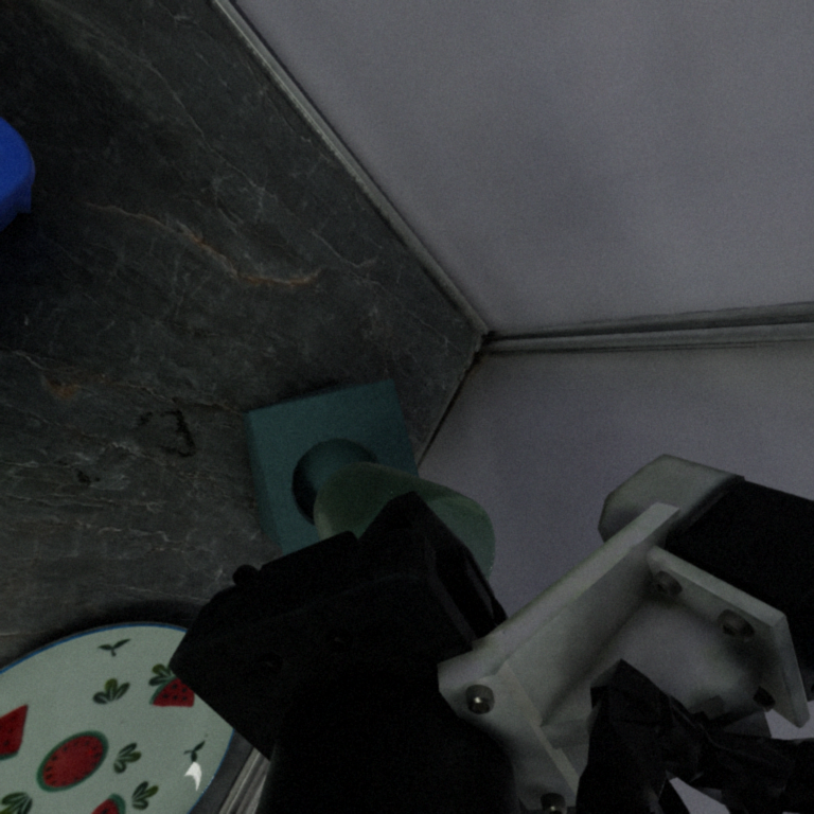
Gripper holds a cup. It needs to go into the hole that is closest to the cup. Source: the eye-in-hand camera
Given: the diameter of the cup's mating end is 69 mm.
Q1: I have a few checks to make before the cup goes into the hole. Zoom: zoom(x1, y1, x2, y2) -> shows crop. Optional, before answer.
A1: zoom(200, 370, 430, 600)
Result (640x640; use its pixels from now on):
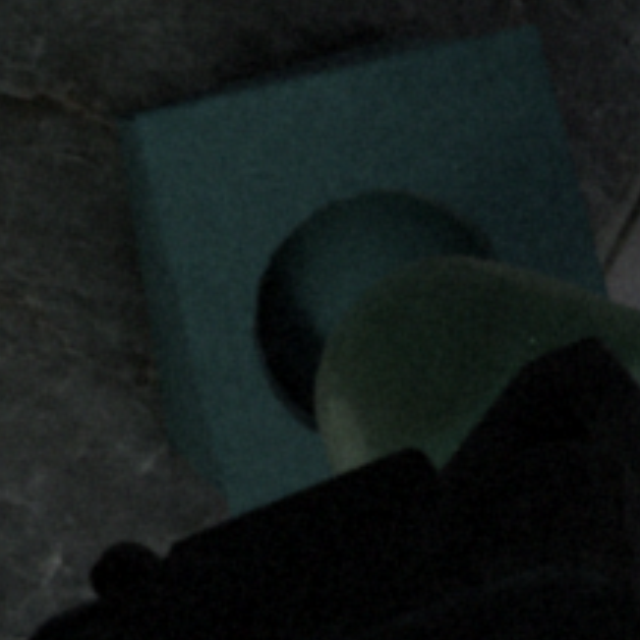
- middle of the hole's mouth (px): (387, 317)
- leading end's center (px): (430, 370)
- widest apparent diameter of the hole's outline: 268 px
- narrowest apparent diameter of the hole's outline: 254 px
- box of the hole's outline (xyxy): [252, 187, 512, 449]
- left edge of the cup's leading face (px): (313, 391)
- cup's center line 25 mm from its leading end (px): (476, 412)
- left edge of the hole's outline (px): (252, 319)
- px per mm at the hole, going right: 3.7
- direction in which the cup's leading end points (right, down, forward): [-0.53, -0.19, 0.83]
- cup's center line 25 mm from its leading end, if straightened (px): (442, 382)
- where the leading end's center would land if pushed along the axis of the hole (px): (417, 356)
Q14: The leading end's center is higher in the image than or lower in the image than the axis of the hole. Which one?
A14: lower
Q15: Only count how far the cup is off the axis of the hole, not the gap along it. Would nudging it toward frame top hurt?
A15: No
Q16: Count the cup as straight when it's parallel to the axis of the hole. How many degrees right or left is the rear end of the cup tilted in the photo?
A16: 19° right.
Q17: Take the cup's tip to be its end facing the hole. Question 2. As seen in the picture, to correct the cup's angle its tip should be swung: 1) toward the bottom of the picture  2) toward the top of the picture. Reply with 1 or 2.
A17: 1
